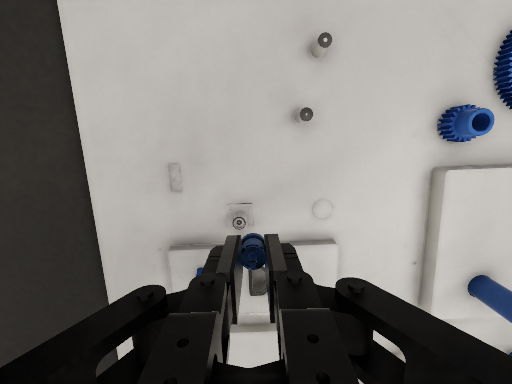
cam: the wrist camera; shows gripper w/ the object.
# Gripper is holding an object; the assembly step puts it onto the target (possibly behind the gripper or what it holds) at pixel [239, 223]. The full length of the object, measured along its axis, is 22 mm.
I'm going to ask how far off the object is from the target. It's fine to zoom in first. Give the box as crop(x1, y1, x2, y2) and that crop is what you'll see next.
crop(200, 200, 300, 300)
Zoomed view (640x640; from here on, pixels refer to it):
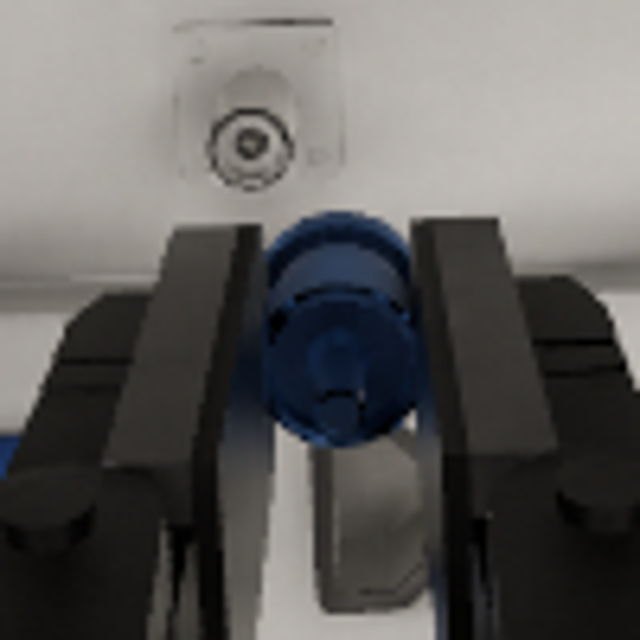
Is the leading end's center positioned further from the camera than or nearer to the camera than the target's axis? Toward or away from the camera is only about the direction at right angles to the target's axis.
further
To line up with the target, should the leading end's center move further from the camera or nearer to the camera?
nearer
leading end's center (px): x=340, y=289
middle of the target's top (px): x=249, y=150
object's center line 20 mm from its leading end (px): x=338, y=399
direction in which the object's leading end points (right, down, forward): [0.00, -0.19, 0.98]
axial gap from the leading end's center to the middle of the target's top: 24.6 mm
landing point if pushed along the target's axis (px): x=341, y=188
